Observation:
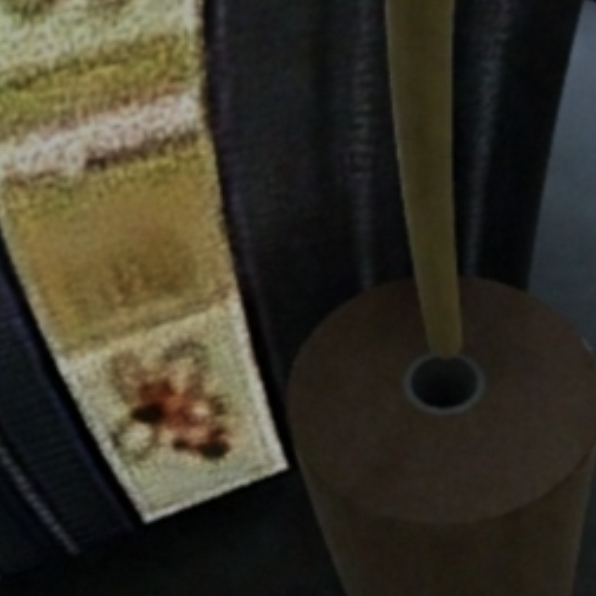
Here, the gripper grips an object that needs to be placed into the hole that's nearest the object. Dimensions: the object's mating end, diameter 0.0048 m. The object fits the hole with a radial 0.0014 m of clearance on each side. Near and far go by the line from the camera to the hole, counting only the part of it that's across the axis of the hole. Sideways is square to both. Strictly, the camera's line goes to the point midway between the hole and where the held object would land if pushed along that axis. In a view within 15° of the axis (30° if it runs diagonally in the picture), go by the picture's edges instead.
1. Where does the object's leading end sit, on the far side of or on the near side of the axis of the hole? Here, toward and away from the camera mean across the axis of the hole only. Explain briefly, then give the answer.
Leading end at (446, 349), hole at (444, 381)
Gap along the axis ≈ 3.1 mm
Pushed straight in, it lands at (447, 368)
Its miss has a component of 13.1 px to the far side
Scale that way ≈ 6.68 px/mm
Offset = 13.1 / 6.68 = 2.0 mm
So: far side
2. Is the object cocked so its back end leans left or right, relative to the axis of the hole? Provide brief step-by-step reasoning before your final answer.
Leading end at (446, 349)
30 mm back along its center line: (421, 105)
If it were straight, that would be at (456, 99)
The difference has a component of 34.1 px left
At about 11.53 px/mm, that's 34.1 / 11.53 = 3.0 mm
Its back end leans asin(3.0 / 30) = 6° that way, so its leading end points right
So: left
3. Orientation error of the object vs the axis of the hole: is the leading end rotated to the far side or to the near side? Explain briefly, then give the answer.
If it were straight, the object would be seen about 44° from end-on
It's seen about 42° from end-on
Its back end leans 44 - 42 = 2° to the near side, so its leading end points to the far side
So: far side
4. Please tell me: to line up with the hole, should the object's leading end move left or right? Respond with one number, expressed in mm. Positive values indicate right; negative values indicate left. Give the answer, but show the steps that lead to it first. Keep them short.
Leading end at (446, 349), hole at (444, 381)
Gap along the axis ≈ 3.1 mm
Pushed straight in, it lands at (447, 368)
Its miss has a component of 3.0 px right
Scale that way ≈ 8.64 px/mm
Offset = 3.0 / 8.64 = 0.3 mm
So: -0.3
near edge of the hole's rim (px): (445, 408)
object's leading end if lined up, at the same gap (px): (443, 362)
